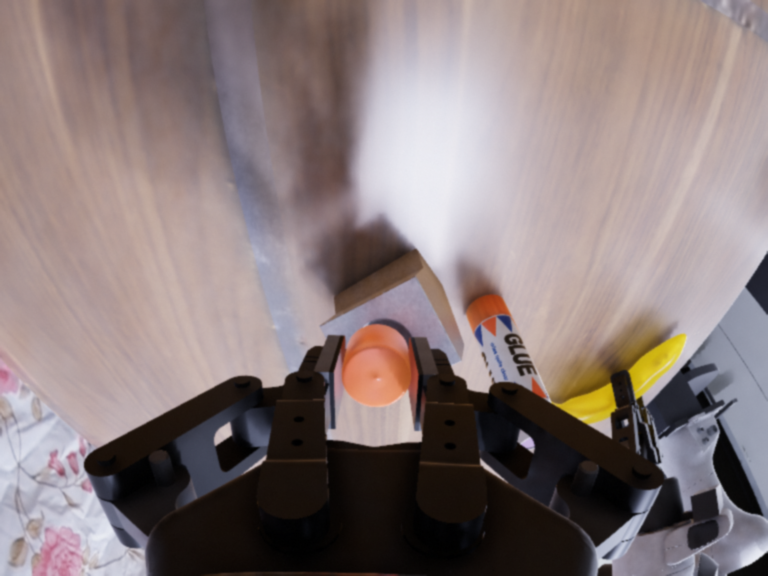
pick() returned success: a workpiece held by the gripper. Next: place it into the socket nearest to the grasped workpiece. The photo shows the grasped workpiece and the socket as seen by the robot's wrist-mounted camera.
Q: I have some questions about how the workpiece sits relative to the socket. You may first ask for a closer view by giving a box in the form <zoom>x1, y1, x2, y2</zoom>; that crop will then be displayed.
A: <zoom>340, 300, 450, 410</zoom>
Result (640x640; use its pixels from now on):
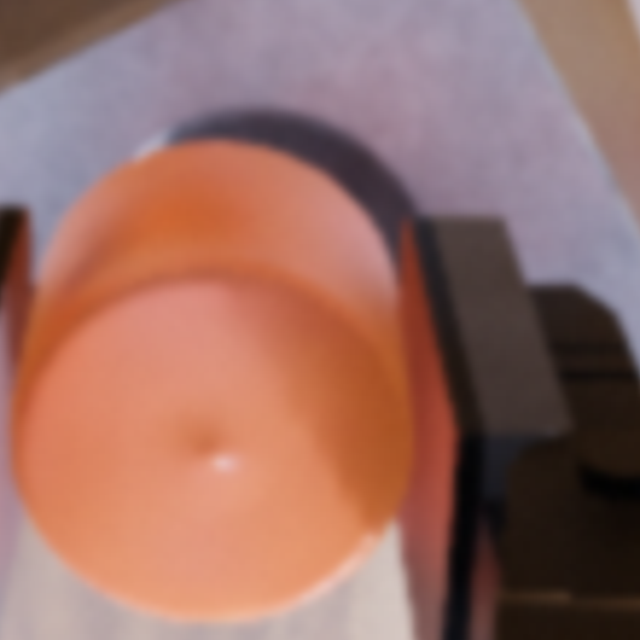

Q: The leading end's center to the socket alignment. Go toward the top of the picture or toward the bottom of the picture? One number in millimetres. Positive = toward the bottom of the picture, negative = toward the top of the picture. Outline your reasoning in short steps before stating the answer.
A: Leading end at [216, 314], socket at [264, 273]
Gap along the axis ≈ 14.5 mm
Pushed straight in, it lands at [265, 249]
Its miss has a component of 24.1 px toward the top of the picture
Scale that way ≈ 11.6 px/mm
Offset = 24.1 / 11.6 = 2.1 mm
Answer: +2.1

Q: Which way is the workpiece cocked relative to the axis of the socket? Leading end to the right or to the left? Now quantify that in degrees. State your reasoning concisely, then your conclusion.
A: Leading end at [216, 314]
20 mm back along its center line: [211, 424]
If it were straight, that would be at [136, 420]
The difference has a component of 73.3 px to the right
At about 14.53 px/mm, that's 73.3 / 14.53 = 5.0 mm
Its back end leans asin(5.0 / 20) = 14° that way, so its leading end points to the left
Answer: Left, 14°

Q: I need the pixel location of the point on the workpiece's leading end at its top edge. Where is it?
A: [215, 140]

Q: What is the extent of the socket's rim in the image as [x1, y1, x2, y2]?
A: [99, 107, 436, 431]

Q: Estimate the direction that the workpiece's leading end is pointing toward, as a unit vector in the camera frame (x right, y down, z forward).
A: [0.00, -0.20, 0.98]

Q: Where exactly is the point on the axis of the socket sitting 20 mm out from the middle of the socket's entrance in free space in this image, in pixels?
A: [196, 367]

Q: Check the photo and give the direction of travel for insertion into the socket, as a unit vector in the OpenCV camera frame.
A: [0.25, -0.20, 0.95]

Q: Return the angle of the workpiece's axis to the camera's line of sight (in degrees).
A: 22°
